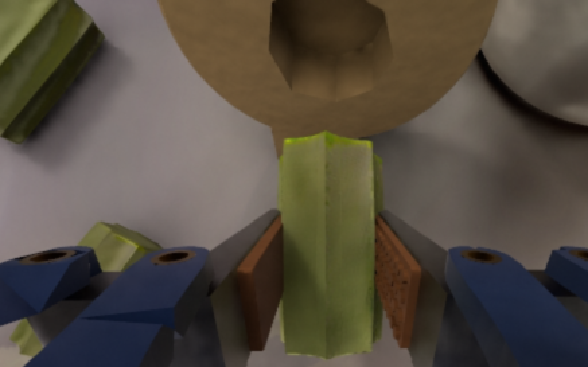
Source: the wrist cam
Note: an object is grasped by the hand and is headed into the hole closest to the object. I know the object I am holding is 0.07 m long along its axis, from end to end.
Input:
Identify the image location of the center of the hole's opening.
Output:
(328, 55)

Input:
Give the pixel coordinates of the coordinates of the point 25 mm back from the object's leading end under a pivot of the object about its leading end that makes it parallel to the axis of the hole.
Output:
(327, 221)

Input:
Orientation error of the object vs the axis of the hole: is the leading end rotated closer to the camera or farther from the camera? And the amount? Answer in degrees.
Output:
6° closer

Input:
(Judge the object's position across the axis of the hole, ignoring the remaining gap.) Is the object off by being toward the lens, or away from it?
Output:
Away from the lens, 11.7 mm.

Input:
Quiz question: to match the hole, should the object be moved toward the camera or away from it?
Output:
Toward it

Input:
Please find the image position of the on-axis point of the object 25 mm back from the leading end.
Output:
(328, 222)

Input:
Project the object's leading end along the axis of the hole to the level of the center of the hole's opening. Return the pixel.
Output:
(329, 83)

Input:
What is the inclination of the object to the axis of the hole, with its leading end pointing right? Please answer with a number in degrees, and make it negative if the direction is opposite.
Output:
-1

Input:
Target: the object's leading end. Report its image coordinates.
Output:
(328, 155)

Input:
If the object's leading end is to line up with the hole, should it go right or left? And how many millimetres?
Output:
0.5 mm left
